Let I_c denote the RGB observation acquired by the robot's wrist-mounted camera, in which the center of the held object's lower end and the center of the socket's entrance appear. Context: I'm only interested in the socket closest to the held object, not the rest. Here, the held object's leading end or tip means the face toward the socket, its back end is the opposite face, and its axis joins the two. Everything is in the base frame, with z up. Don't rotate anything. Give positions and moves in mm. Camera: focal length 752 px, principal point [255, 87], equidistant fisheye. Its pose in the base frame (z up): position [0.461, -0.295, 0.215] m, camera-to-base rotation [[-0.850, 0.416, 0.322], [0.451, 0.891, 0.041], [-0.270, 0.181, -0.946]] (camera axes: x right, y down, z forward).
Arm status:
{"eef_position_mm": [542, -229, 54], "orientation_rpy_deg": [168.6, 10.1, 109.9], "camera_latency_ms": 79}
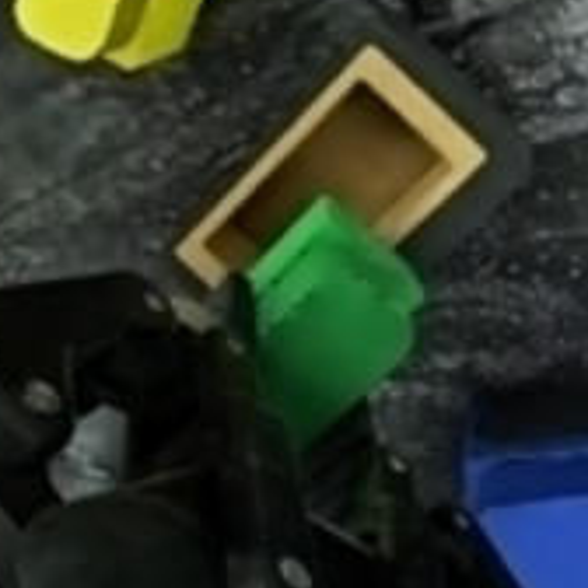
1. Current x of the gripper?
542
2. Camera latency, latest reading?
79 ms
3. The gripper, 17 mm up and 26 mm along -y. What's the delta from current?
[0, -26, 17]
